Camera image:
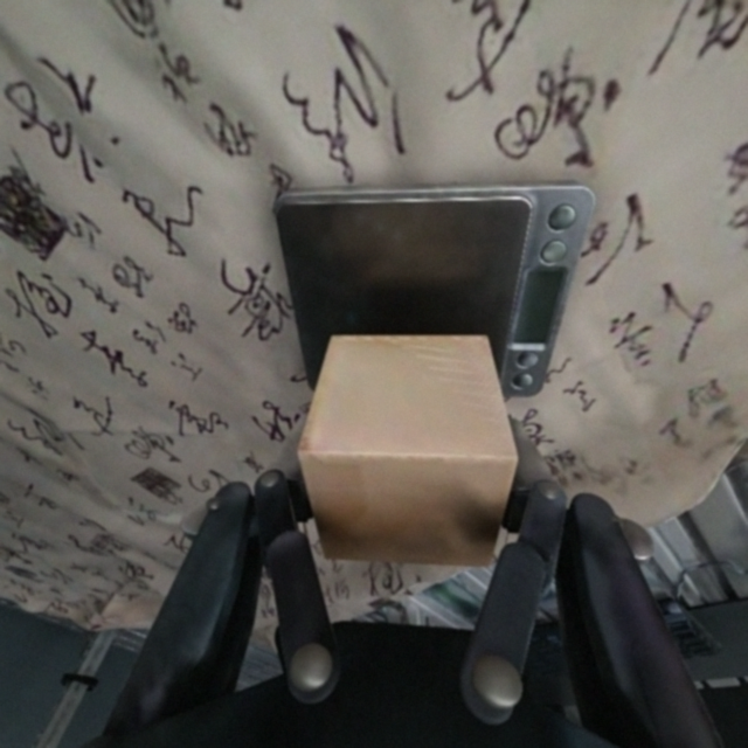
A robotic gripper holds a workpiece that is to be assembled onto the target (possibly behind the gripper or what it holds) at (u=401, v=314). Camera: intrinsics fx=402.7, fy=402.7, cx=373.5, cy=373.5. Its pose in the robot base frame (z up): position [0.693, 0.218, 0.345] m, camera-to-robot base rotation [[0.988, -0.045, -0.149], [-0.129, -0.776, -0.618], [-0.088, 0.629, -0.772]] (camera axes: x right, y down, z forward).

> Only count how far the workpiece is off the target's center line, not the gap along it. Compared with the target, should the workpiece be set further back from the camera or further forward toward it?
Further forward

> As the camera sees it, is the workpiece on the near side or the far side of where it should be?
the far side
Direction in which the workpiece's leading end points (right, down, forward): [0.08, -0.62, 0.78]

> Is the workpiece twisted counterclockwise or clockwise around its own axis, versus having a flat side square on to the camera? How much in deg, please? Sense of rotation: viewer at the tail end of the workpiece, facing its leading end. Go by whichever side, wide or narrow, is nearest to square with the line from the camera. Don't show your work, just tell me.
Counterclockwise, 1 degree

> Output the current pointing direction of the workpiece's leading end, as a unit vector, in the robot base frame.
[-0.01, -0.01, -1.00]

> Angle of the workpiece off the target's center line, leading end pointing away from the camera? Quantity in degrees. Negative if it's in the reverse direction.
1
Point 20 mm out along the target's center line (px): [399, 339]

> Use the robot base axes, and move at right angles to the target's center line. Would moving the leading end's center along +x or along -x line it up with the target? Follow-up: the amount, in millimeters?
-x, 2.3 mm
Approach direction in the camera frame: [0.09, -0.63, 0.77]
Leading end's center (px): [407, 392]

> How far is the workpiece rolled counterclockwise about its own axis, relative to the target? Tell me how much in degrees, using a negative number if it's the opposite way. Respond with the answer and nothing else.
0

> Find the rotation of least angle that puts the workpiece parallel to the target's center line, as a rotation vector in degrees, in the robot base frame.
[1, -1, 0]

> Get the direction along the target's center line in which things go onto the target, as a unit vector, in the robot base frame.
[0.00, 0.00, -1.00]

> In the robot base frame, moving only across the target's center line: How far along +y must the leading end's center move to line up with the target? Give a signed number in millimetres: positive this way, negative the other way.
19.9
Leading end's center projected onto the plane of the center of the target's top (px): [409, 349]
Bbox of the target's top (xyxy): [271, 195, 537, 398]
